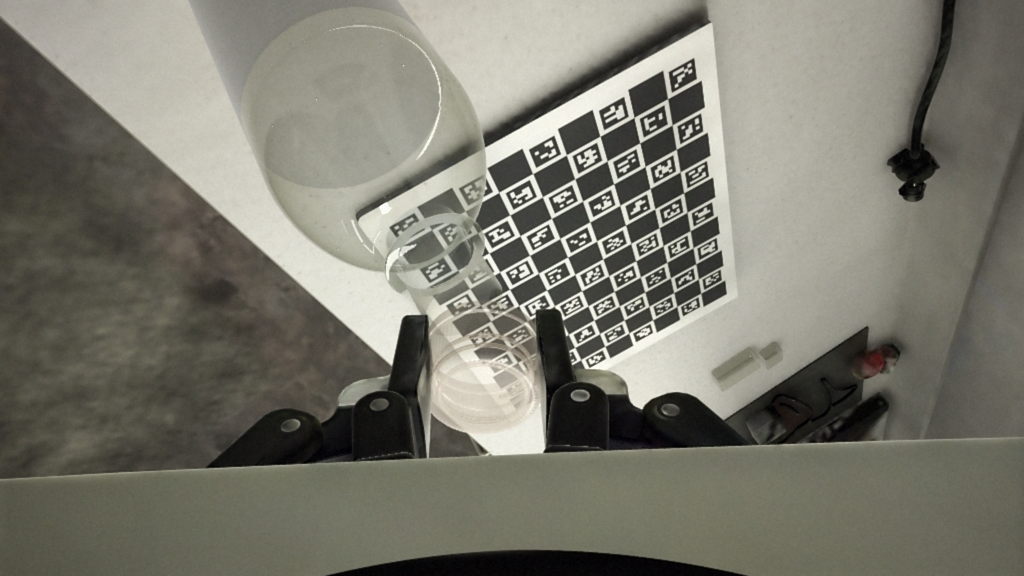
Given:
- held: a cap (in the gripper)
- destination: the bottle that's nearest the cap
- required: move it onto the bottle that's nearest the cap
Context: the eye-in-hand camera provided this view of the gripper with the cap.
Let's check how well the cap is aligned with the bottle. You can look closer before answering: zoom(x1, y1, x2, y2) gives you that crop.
zoom(340, 170, 580, 410)
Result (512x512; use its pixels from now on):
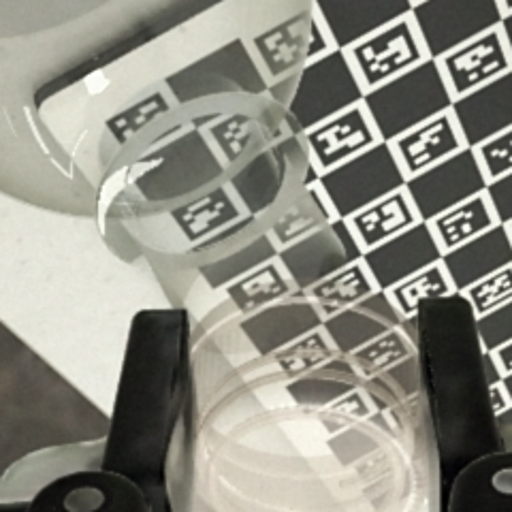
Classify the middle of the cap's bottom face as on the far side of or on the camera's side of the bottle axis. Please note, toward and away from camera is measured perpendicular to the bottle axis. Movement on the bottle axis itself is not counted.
far side
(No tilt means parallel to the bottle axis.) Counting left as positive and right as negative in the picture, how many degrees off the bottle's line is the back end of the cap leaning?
20°
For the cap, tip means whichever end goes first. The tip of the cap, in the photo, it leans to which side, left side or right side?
right
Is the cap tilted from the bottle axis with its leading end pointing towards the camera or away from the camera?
away
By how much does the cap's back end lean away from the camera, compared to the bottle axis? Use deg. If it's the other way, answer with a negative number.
-17
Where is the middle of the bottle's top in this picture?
(210,195)
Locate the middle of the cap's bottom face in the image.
(304,371)
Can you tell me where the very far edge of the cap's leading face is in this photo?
(338,452)
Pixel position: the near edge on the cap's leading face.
(267,282)
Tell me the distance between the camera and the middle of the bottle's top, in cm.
22.4 cm
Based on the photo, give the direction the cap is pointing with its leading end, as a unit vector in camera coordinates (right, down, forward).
[-0.04, -0.63, 0.77]
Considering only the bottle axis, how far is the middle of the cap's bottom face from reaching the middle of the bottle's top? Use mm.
30 mm
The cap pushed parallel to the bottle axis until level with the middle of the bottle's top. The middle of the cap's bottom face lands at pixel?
(212,211)
